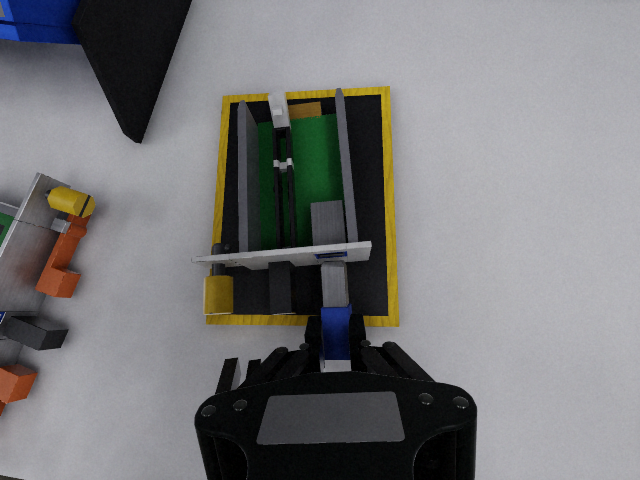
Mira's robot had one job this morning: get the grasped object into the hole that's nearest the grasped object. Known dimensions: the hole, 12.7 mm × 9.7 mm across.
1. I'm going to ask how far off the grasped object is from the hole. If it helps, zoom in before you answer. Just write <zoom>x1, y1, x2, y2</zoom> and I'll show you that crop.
<zoom>260, 240, 400, 380</zoom>
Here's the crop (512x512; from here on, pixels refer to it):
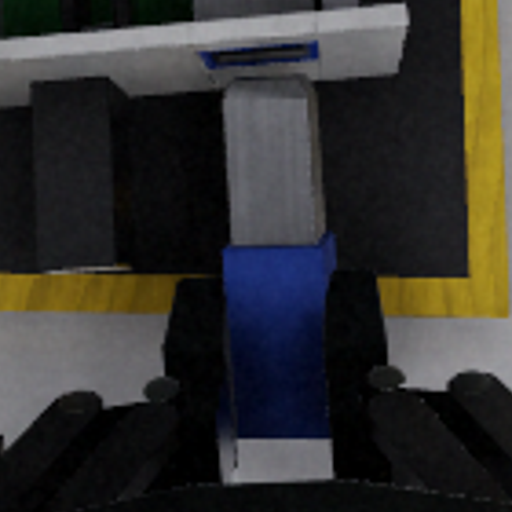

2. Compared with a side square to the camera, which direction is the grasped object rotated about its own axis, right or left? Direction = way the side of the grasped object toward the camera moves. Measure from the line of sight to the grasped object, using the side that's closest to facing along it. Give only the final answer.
Left

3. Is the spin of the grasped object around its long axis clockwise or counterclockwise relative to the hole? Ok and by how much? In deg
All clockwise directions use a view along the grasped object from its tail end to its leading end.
8 degrees counterclockwise

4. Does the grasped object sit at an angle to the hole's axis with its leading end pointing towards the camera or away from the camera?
Towards

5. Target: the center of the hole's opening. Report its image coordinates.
(259, 56)

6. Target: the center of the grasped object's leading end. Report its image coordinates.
(268, 76)

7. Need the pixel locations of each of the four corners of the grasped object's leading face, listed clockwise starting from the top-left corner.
(224, 80), (236, 77), (311, 73), (302, 76)

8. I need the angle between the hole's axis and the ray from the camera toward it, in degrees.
79

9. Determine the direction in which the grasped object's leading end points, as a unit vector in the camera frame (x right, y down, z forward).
[-0.07, -1.00, 0.02]

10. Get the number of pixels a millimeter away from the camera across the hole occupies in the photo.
1.3

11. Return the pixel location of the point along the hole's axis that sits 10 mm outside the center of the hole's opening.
(265, 124)

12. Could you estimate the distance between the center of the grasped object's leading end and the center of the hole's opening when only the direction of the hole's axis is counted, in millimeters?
3.7

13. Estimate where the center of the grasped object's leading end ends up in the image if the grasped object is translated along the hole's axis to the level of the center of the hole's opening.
(266, 51)

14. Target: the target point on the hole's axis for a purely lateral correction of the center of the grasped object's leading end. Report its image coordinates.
(261, 81)

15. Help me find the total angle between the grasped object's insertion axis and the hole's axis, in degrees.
13
